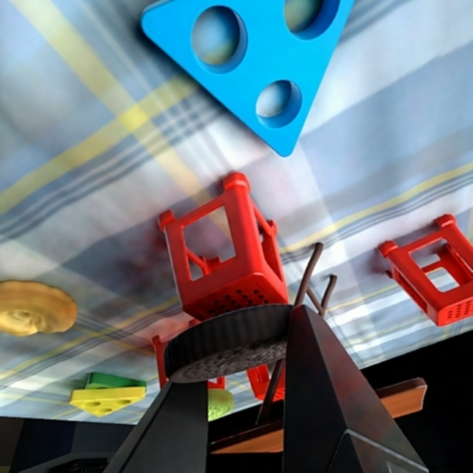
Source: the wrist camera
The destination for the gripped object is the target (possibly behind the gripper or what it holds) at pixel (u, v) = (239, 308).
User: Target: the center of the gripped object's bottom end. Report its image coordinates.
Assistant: [236, 333]
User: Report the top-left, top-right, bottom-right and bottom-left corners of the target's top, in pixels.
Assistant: [175, 309], [260, 269], [293, 307], [222, 336]
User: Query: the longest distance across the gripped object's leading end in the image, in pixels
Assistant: 147 px
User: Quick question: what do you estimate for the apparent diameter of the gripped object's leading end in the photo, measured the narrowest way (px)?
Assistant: 39 px
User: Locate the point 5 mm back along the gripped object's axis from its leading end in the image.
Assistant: [240, 349]
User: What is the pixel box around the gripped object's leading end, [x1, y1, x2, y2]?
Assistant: [163, 301, 305, 356]
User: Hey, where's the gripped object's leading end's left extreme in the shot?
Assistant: [164, 353]
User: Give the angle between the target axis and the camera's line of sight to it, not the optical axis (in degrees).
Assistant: 62°
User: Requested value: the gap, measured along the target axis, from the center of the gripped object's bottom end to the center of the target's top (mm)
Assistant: 7 mm
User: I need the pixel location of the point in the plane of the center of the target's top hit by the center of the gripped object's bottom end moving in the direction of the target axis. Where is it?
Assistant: [233, 313]
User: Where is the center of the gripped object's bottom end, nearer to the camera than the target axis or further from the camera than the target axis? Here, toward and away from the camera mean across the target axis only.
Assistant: Further
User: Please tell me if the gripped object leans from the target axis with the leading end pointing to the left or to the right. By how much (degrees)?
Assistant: Left, 3°
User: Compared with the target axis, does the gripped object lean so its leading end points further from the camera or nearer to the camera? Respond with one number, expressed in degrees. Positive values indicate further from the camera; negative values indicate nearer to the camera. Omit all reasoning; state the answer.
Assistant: -10
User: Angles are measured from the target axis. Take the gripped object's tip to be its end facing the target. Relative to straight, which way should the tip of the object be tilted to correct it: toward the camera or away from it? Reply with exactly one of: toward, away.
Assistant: away
